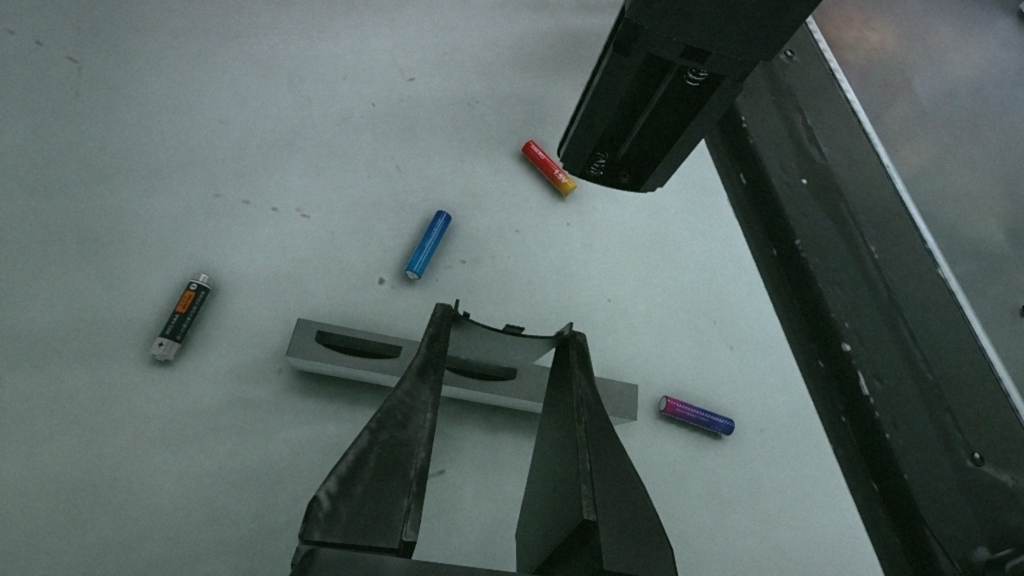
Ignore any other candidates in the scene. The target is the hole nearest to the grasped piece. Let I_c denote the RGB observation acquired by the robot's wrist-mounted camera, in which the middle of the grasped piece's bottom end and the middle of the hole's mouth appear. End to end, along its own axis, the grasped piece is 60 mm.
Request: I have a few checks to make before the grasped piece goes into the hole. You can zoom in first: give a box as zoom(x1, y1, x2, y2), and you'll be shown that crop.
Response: zoom(400, 280, 570, 450)
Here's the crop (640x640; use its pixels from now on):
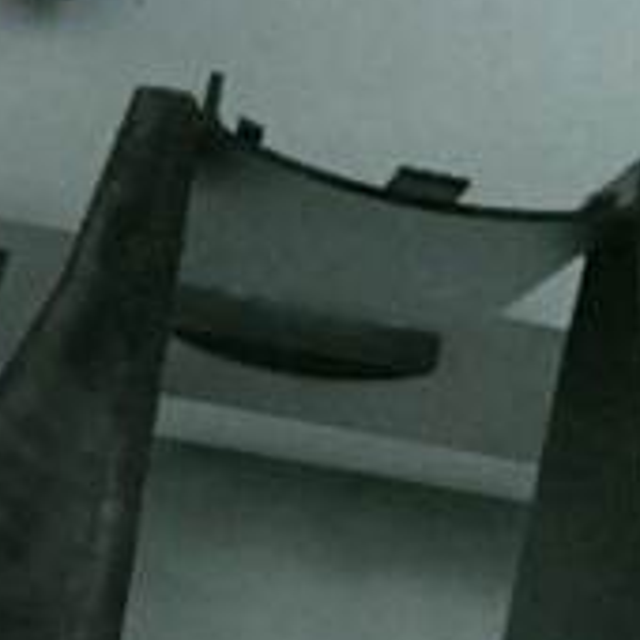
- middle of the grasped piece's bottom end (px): (337, 279)
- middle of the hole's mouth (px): (289, 339)
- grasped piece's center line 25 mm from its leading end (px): (372, 235)
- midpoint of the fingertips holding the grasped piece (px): (378, 257)
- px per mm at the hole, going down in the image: 7.8
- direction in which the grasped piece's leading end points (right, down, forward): [-0.18, 0.30, 0.94]
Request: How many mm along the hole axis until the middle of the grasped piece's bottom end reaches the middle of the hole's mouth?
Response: Can't tell exactly when looking along the axis: probably 10 to 35 mm. A look from the side would help.
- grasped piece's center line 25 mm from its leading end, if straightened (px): (384, 222)
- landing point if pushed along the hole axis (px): (293, 333)
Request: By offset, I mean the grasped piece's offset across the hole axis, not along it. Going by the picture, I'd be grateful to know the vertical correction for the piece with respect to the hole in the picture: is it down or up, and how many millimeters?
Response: Down, 0.8 mm
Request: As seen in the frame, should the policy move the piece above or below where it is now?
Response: Below
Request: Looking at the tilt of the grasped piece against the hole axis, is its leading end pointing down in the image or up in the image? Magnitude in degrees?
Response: 3° up
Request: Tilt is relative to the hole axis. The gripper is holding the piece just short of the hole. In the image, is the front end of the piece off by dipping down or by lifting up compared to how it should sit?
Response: up
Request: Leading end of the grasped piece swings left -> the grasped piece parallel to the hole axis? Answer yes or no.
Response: yes
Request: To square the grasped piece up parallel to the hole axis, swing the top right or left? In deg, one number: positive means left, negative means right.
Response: -3
